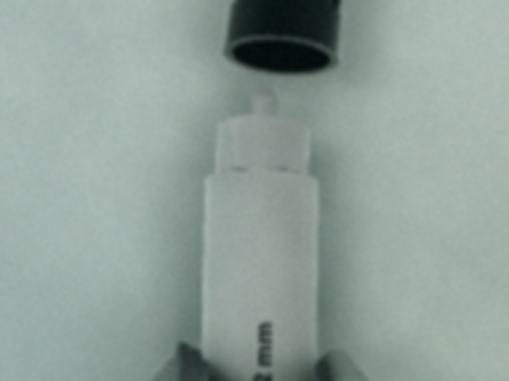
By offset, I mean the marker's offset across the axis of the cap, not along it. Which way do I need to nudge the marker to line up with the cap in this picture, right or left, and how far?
Right, 1.8 mm
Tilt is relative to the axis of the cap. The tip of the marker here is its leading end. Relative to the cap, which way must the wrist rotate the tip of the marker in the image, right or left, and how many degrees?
Right, 4 degrees
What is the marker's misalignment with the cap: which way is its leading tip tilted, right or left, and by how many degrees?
Left, 4 degrees
